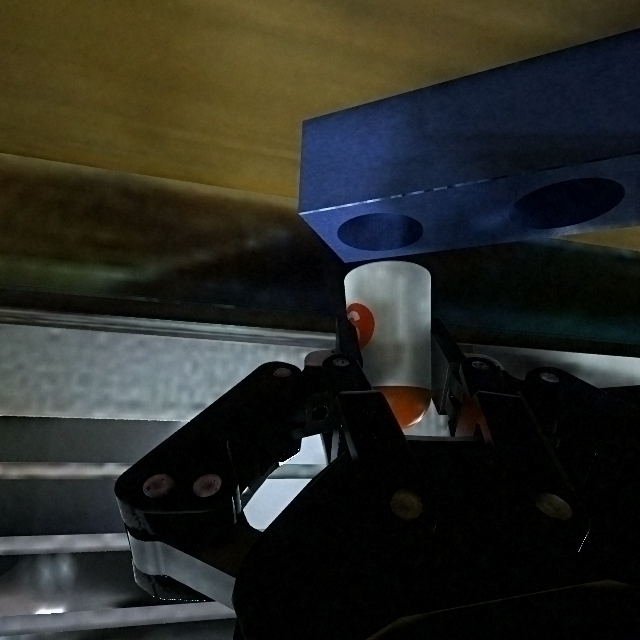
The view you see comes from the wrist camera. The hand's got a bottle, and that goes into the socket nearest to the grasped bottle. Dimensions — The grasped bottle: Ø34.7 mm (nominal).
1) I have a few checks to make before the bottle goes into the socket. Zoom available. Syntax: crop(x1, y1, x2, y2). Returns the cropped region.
crop(200, 120, 540, 460)
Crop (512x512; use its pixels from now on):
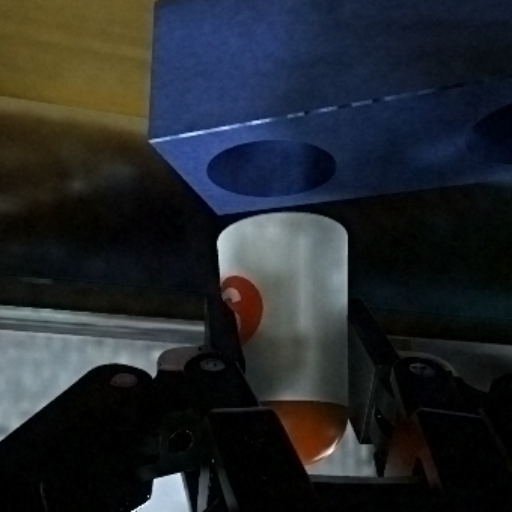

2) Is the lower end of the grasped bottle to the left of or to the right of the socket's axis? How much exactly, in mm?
right, 3 mm

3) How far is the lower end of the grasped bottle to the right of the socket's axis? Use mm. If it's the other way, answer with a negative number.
3

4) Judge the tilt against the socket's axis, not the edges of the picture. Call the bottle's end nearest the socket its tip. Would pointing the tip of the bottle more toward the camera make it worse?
No

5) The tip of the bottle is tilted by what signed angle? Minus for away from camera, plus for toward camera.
-4.3°

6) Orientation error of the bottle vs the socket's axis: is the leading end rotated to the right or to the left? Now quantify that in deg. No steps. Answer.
left, 1.4°

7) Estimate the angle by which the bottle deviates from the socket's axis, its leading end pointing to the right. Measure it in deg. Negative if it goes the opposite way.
-1.4

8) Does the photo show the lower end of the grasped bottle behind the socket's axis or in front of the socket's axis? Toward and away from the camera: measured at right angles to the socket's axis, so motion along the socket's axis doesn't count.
in front

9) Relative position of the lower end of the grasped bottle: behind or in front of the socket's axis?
in front

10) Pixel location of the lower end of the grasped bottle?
(281, 239)

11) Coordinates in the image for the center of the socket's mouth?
(270, 171)

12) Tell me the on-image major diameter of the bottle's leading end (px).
130 px

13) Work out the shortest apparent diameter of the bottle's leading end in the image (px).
52 px

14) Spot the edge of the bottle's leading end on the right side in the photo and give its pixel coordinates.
(347, 236)

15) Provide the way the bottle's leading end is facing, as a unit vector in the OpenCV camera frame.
[0.02, -0.95, 0.31]

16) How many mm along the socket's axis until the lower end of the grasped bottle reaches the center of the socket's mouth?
27 mm

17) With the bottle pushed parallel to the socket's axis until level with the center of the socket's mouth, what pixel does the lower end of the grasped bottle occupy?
(280, 149)

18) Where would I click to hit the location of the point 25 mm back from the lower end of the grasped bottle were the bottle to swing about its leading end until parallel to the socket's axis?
(282, 329)
